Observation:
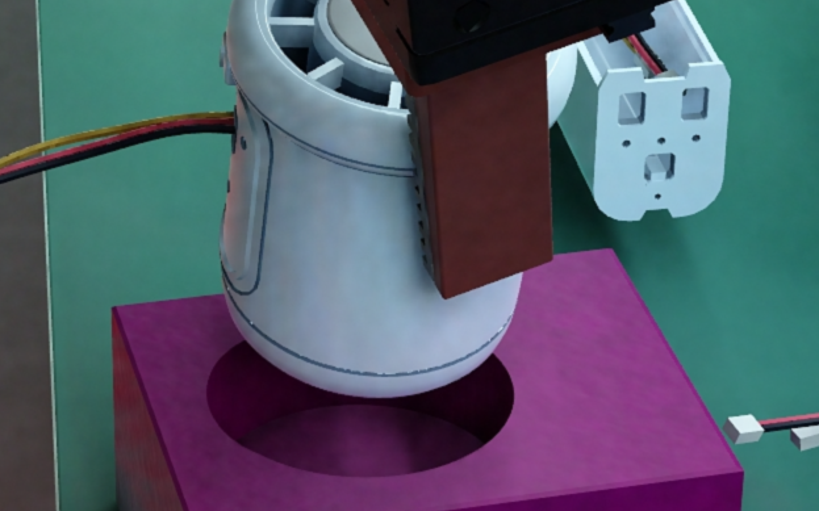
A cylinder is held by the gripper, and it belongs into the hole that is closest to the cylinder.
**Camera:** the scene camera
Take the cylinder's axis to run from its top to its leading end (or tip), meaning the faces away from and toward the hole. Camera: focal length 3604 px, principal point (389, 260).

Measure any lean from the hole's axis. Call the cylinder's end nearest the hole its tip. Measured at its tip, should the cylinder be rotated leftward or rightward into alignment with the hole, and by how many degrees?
Rightward, 5.0°
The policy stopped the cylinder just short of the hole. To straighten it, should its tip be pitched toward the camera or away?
Its tip should be pitched toward the camera.
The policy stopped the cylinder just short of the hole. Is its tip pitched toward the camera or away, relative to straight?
Its tip is pitched away from the camera.
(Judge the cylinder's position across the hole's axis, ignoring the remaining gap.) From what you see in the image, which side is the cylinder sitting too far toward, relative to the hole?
The right
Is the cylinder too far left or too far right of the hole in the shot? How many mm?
Right, 1 mm
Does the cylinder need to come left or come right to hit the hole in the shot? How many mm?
Left, 1 mm
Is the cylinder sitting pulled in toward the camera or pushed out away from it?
Pushed out away from the camera, 9 mm.
